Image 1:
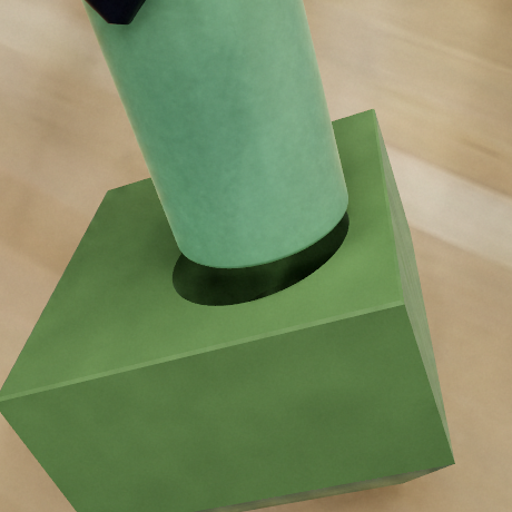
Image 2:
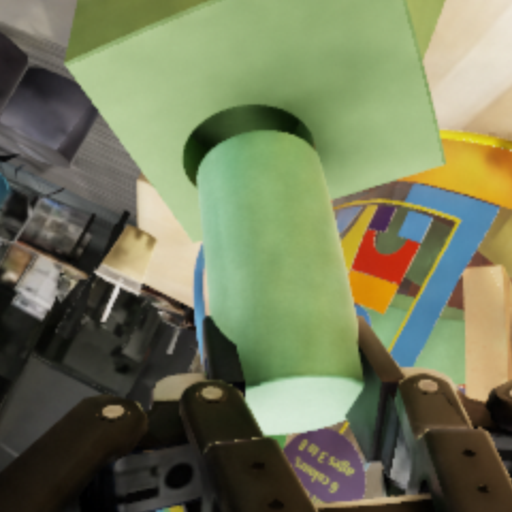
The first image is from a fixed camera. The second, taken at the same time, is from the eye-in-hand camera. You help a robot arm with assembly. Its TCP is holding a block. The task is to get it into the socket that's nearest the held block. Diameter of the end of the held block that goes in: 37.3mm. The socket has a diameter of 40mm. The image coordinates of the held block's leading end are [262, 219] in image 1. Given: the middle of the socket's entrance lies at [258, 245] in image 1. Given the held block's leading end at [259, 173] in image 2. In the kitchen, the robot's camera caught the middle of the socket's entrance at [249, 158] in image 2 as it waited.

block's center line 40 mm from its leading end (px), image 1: [204, 33]
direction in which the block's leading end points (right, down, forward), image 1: [0.26, 0.80, 0.53]
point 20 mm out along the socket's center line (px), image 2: [255, 206]
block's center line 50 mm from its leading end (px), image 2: [280, 322]
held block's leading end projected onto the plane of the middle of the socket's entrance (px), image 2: [257, 162]
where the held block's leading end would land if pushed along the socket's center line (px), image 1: [270, 238]
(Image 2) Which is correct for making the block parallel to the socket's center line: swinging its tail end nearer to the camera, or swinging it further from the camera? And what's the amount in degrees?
nearer, 5°
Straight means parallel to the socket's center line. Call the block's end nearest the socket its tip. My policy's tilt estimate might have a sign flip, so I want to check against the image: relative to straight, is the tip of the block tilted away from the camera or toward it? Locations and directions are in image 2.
The tip is tilted toward the camera.
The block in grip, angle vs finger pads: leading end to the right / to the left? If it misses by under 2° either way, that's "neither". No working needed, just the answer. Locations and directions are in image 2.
neither
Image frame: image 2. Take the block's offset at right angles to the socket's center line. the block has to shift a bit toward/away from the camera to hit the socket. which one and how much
toward, 2 mm
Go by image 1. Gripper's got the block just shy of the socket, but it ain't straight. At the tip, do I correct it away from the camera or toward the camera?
Toward
